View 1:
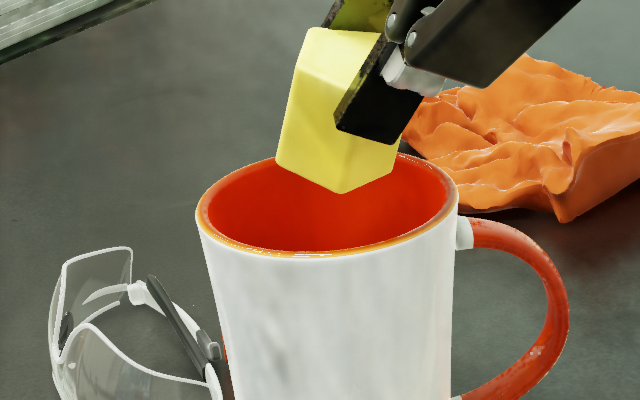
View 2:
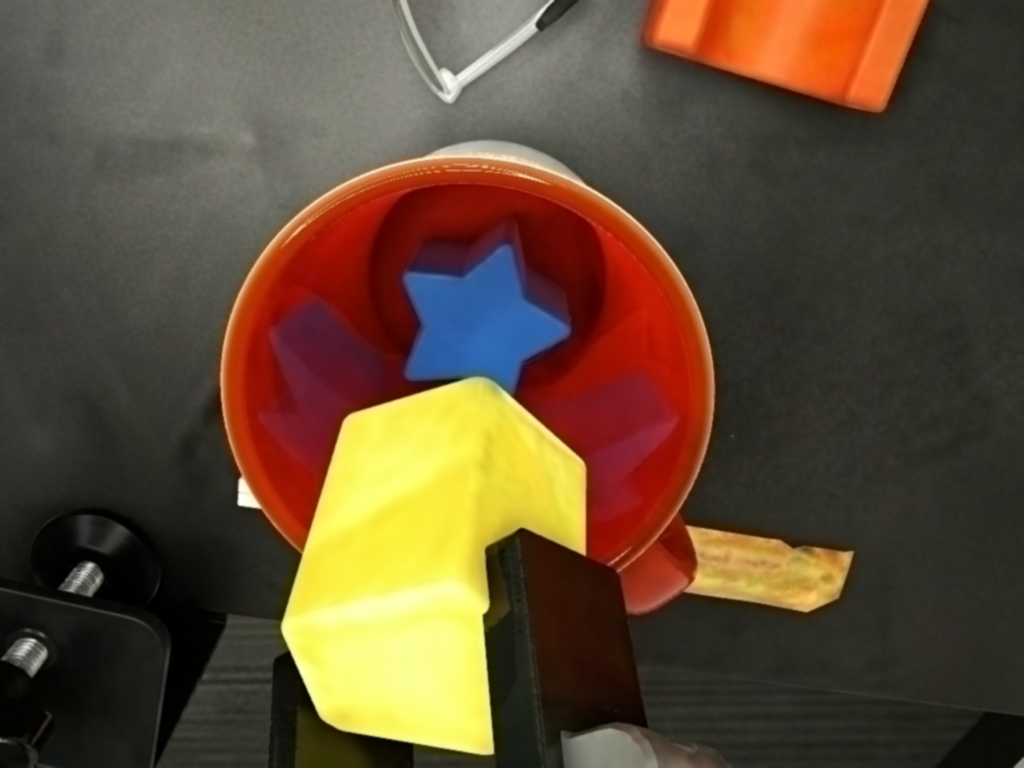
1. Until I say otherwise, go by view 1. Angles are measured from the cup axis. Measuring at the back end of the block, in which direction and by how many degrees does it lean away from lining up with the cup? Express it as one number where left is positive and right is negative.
-15°

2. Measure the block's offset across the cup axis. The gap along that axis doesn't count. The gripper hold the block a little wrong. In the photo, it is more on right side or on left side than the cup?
Right side

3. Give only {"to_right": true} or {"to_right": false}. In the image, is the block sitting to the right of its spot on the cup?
{"to_right": true}

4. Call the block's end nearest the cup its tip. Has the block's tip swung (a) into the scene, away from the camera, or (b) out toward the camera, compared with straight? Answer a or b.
a

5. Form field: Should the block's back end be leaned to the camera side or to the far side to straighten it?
The back end should be leaned 14° to the far side.

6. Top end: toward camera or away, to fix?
away

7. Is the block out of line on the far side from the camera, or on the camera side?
On the camera side, 2.2 mm.

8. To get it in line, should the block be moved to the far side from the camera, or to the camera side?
To the far side from the camera, 2.2 mm.

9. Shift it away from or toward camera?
Away
